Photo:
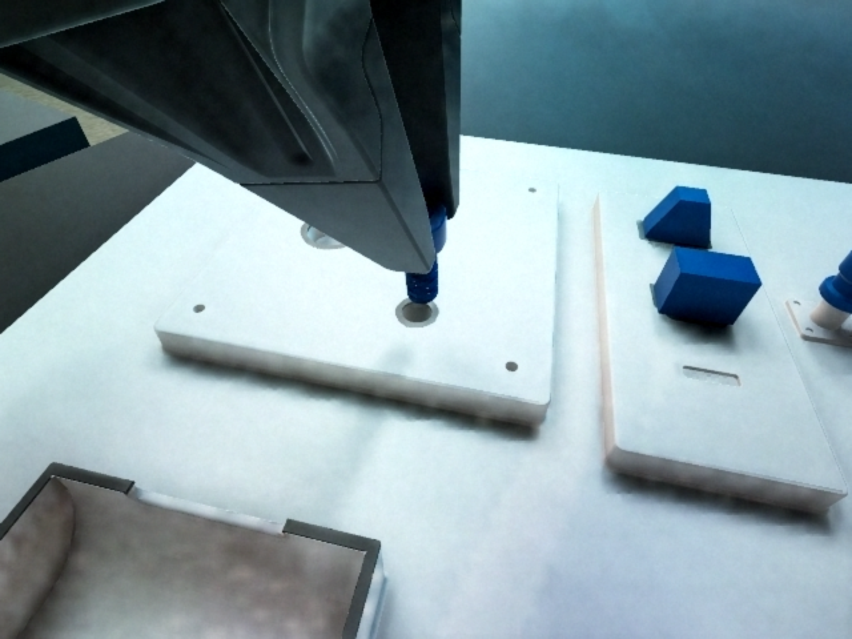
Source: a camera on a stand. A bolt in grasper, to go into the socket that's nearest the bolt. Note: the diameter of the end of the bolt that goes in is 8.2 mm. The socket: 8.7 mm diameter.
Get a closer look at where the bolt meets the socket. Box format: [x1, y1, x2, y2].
[350, 240, 490, 380]
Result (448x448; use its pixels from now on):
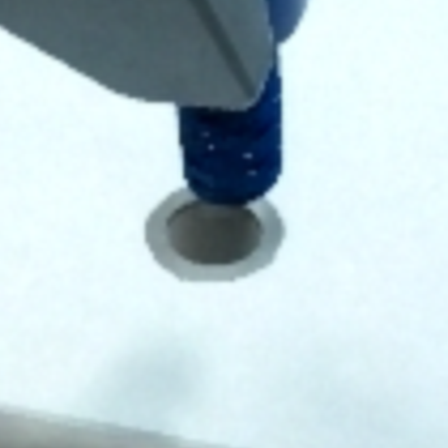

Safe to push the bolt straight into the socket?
Not yet. Swing the bolt's top 4° right and 12° farther from the camera, pivoting on its leading end. Move the bolt 1.5 mm left and 6.2 mm farther from the camera. Then slide it straight in.
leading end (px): [233, 166]
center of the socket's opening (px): [213, 230]
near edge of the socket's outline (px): [212, 266]
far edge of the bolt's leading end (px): [233, 126]
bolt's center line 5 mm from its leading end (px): [230, 130]
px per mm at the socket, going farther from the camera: 7.8
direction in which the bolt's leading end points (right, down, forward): [0.04, 0.53, 0.85]
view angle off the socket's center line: 45°

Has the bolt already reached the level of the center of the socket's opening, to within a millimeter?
no
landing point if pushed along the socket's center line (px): [229, 281]
